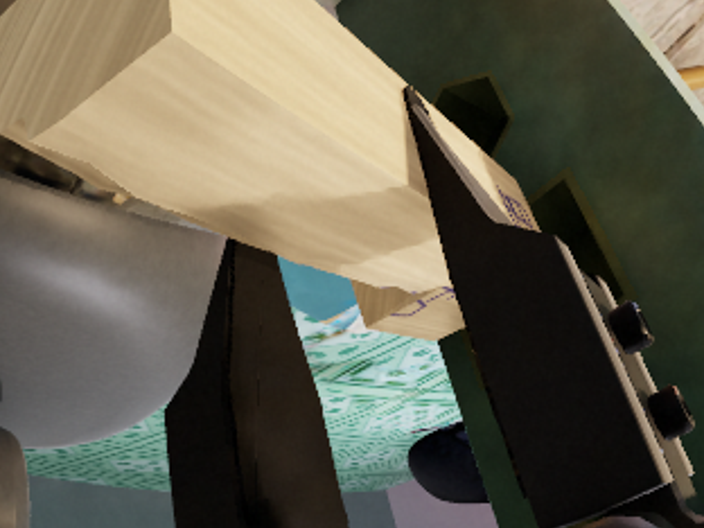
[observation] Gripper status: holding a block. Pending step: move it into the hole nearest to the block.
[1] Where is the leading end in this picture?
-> (476, 261)
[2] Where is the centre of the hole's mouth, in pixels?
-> (526, 280)
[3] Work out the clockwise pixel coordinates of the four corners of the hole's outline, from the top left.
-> (445, 266), (564, 178), (624, 295), (485, 379)
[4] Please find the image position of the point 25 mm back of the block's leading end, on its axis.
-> (422, 235)
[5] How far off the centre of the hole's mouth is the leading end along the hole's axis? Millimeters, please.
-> 6.4 mm
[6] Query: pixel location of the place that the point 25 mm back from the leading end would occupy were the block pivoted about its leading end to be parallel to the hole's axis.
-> (392, 238)
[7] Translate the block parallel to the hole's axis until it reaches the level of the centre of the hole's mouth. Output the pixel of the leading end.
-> (493, 265)
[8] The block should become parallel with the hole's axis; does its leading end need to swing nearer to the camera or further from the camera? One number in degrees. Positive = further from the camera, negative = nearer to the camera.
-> -15
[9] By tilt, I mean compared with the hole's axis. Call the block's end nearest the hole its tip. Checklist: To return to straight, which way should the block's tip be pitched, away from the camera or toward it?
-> The tip should be pitched 15° toward the camera.
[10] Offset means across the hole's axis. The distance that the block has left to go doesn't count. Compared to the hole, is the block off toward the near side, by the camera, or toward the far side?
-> Toward the far side, 9.3 mm.
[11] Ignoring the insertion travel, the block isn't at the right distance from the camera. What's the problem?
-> It's too far from the camera.
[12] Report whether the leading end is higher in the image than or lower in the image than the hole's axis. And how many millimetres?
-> Higher, 1.5 mm
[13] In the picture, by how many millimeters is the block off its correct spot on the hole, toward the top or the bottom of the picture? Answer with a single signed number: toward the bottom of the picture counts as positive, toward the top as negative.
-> -1.5 mm
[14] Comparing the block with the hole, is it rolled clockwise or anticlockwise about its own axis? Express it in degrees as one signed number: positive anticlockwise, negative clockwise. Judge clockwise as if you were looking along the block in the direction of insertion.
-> -1
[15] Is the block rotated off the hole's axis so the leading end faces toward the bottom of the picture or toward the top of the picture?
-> Down
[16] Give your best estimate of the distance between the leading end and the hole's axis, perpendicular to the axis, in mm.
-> 9.4 mm
